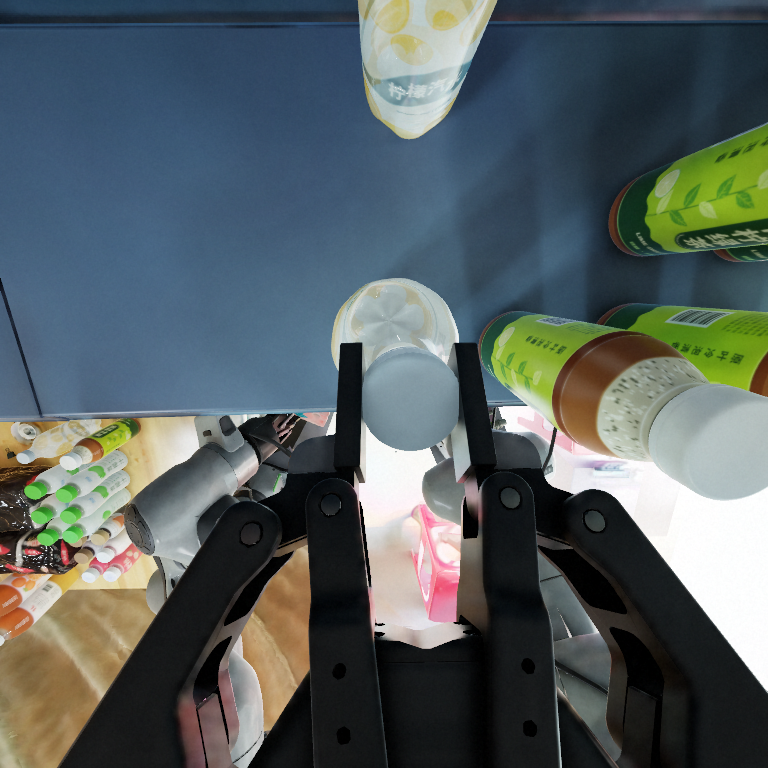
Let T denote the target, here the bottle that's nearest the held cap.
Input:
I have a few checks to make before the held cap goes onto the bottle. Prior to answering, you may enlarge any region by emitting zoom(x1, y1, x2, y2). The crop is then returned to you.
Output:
zoom(310, 290, 480, 460)
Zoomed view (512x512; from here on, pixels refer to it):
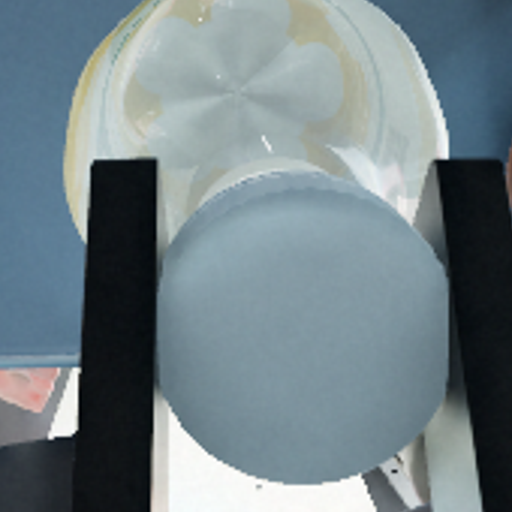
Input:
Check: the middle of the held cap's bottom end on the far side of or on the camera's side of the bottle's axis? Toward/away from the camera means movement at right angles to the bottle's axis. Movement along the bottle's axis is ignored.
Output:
far side
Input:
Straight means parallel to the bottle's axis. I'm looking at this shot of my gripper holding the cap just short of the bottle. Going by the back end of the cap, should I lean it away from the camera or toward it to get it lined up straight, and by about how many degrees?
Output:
Away from the camera, 5°
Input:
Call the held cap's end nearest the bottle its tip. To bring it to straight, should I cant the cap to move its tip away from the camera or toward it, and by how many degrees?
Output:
Tip toward the camera, 5°
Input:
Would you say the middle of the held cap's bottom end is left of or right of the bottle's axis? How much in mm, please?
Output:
right, 0.2 mm
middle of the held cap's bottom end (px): (293, 308)
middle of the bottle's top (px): (283, 271)
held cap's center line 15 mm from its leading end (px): (307, 345)
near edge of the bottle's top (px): (258, 163)
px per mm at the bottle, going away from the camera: 8.6
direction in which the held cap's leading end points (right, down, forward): [-0.02, -0.21, 0.98]
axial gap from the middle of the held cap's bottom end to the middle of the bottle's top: 4.6 mm
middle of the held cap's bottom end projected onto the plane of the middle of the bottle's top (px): (290, 295)
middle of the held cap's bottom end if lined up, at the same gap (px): (285, 283)
